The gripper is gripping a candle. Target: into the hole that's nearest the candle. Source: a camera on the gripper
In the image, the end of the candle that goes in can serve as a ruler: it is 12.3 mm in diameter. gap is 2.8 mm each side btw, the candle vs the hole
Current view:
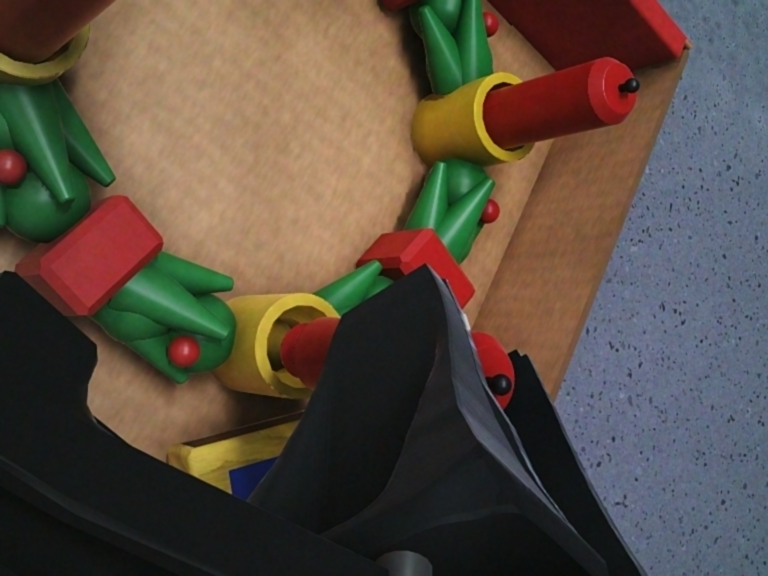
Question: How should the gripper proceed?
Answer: Tilt the candle's tail end 3 deg up in the image, pivoting on its leading end. Move the candle 2.8 mm away from the camera. Then slide it straight in.
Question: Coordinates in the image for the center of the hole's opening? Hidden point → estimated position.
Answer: (303, 346)
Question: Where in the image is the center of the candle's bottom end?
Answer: (302, 350)
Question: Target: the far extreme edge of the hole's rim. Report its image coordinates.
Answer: (338, 348)
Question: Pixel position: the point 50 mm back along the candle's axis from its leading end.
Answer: (445, 375)
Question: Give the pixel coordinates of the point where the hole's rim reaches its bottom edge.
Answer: (300, 387)
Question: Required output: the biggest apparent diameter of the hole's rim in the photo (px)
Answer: 83 px
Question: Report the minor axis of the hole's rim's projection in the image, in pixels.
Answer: 71 px
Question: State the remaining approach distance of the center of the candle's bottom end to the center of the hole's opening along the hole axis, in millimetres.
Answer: 4.3 mm
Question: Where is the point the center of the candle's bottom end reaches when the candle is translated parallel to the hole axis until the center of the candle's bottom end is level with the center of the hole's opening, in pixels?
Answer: (292, 349)
